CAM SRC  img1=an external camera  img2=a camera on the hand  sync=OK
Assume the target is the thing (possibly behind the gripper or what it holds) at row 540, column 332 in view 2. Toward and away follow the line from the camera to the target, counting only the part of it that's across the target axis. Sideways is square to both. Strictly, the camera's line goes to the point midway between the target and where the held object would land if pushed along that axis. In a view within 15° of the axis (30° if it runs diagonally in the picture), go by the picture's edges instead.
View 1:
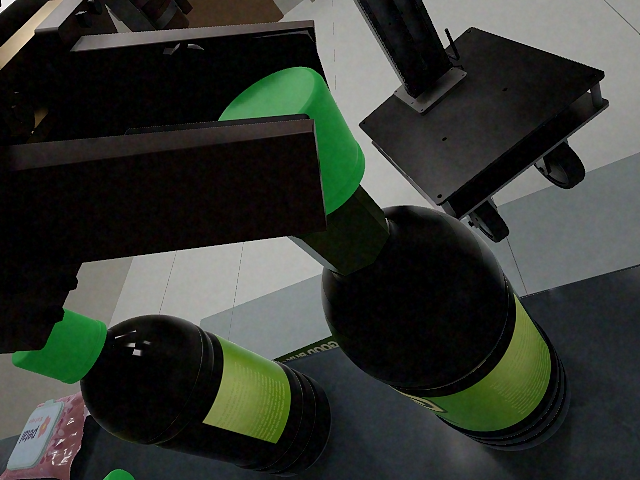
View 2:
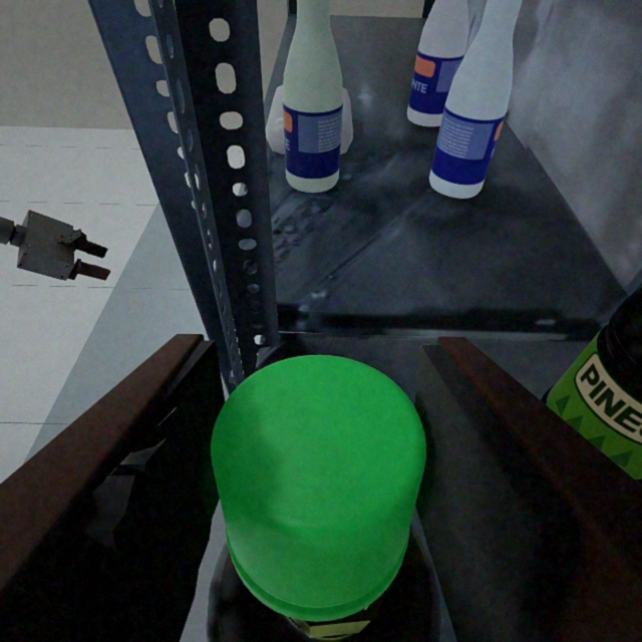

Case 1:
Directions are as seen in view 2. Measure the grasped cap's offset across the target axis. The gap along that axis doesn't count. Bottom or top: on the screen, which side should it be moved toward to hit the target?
bottom

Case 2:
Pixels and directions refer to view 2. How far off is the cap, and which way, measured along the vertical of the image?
2.7 mm toward the top

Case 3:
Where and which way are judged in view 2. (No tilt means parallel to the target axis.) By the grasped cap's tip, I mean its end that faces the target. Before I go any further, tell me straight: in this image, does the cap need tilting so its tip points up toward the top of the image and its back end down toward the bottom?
Yes

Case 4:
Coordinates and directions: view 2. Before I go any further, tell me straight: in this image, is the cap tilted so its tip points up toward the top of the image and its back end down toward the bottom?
No

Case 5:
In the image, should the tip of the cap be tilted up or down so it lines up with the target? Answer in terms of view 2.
up

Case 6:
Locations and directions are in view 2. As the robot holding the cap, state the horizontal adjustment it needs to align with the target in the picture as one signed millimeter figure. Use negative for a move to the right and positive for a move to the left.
-2.7 mm

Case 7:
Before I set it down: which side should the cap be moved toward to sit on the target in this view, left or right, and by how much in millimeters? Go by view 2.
Right, 2.7 millimeters

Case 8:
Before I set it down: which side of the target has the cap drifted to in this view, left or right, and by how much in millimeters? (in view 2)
Left, 2.7 millimeters
